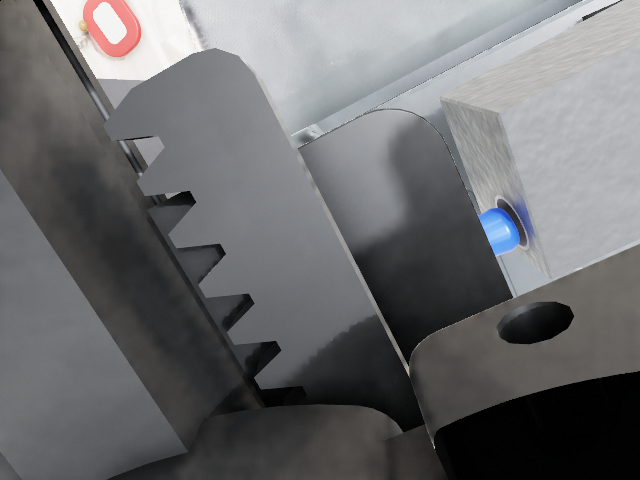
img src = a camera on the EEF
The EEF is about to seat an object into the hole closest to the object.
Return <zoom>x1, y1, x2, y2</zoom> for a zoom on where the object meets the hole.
<zoom>470, 170, 570, 270</zoom>
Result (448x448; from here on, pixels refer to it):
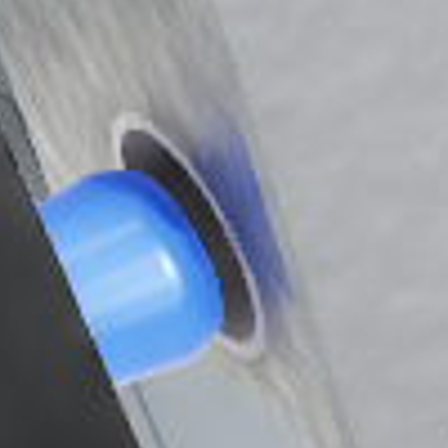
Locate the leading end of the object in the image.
(179, 248)
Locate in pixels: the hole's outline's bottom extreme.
(245, 343)
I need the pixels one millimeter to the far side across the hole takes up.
5.0
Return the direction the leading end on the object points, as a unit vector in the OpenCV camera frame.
[0.89, -0.44, -0.13]
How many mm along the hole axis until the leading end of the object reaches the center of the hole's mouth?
1.5 mm
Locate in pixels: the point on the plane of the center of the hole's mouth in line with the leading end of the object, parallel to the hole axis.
(204, 236)
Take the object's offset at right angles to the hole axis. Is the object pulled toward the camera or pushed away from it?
pulled
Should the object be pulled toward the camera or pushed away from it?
pushed
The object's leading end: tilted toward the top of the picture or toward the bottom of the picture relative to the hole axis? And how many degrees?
down, 1°
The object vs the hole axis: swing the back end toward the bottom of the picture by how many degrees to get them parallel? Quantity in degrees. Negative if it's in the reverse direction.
1
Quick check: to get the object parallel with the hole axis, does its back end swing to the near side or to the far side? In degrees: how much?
near side, 1°
